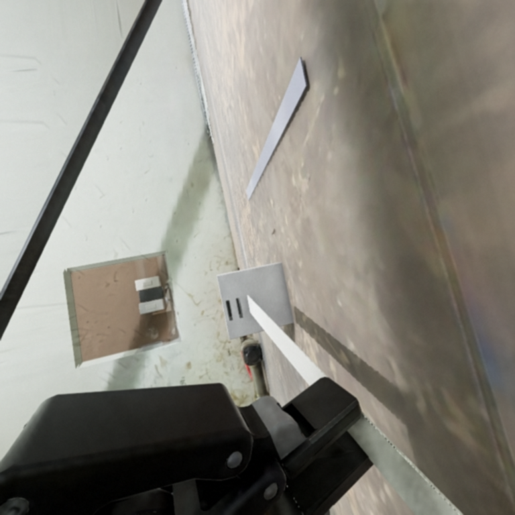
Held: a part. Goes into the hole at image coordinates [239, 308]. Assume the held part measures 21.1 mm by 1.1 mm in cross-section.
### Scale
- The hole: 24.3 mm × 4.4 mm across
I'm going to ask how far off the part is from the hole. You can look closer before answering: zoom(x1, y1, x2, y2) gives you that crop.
zoom(200, 260, 300, 360)
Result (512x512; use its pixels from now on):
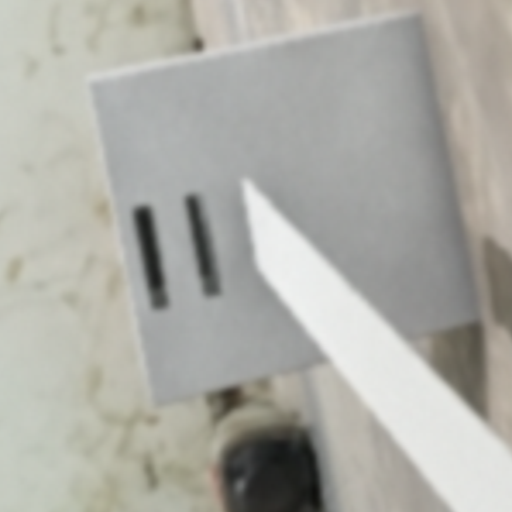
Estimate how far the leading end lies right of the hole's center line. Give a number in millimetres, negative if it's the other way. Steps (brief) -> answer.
Leading end at (252, 223), hole at (203, 245)
Gap along the axis ≈ 21.0 mm
Pushed straight in, it lands at (239, 210)
Its miss has a component of 35.2 px right
Scale that way ≈ 4.22 px/mm
Offset = 35.2 / 4.22 = 8.3 mm
Answer: 8.3
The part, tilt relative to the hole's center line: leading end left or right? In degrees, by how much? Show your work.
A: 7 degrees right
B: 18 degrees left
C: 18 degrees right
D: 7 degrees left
Leading end at (252, 223)
50 mm back along its center line: (326, 307)
If it were straight, that would be at (294, 265)
The difference has a component of 32.9 px right
At about 5.49 px/mm, that's 32.9 / 5.49 = 6.0 mm
Its back end leans asin(6.0 / 50) = 7° that way, so its leading end points left
Answer: D
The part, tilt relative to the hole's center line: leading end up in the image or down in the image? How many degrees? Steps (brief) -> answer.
Leading end at (252, 223)
50 mm back along its center line: (326, 307)
If it were straight, that would be at (294, 265)
The difference has a component of 43.5 px down in the image
At about 5.66 px/mm, that's 43.5 / 5.66 = 7.7 mm
Its back end leans asin(7.7 / 50) = 9° that way, so its leading end points up in the image
Answer: 9 degrees up
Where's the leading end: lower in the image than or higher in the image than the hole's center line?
higher
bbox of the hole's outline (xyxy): [184, 192, 223, 298]
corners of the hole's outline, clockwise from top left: (184, 196), (202, 192), (223, 293), (204, 298)
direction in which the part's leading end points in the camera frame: [-0.30, -0.11, 0.95]
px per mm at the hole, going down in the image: 4.3
